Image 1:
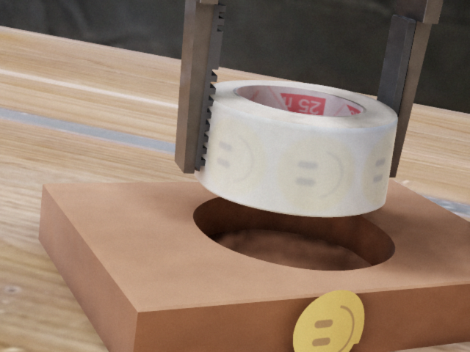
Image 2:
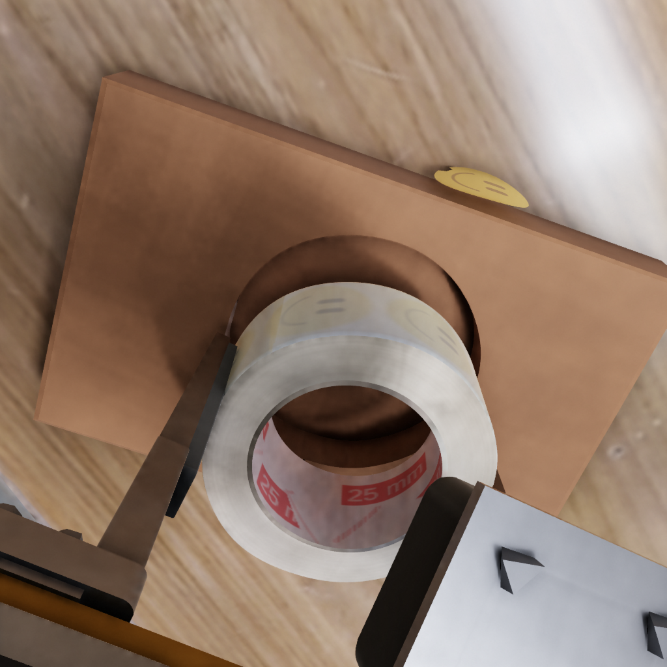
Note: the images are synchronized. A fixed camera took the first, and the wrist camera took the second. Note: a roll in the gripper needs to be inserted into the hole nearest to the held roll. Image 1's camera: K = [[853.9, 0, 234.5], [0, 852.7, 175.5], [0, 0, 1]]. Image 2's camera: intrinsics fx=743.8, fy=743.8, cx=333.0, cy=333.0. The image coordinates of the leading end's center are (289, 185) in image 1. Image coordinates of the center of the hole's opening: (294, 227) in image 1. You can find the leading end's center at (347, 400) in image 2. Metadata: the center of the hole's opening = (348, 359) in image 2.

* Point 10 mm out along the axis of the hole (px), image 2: (347, 375)
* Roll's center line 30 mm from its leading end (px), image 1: (301, 100)
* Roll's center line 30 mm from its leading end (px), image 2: (344, 469)
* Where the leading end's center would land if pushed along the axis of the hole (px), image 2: (348, 375)
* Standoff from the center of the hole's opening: 1.41 cm

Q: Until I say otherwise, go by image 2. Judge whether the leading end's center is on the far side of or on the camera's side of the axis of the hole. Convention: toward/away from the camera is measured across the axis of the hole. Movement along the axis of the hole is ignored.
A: Far side

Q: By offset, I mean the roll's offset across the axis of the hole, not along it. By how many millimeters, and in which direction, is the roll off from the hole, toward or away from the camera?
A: 5.2 mm away from the camera
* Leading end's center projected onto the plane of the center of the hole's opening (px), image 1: (283, 223)
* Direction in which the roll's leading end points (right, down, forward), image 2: [0.04, -0.43, 0.90]
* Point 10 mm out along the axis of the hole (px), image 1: (299, 200)

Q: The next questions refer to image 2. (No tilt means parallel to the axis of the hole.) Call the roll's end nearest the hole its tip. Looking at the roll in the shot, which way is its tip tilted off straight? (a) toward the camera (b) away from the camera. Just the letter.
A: a

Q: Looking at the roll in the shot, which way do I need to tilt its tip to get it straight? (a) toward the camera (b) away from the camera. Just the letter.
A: b

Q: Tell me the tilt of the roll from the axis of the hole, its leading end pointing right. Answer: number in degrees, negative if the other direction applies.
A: -1

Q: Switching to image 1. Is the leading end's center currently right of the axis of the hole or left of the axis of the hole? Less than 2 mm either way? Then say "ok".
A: Left

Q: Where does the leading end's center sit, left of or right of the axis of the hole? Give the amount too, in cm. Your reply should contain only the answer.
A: Left, 0.41 cm
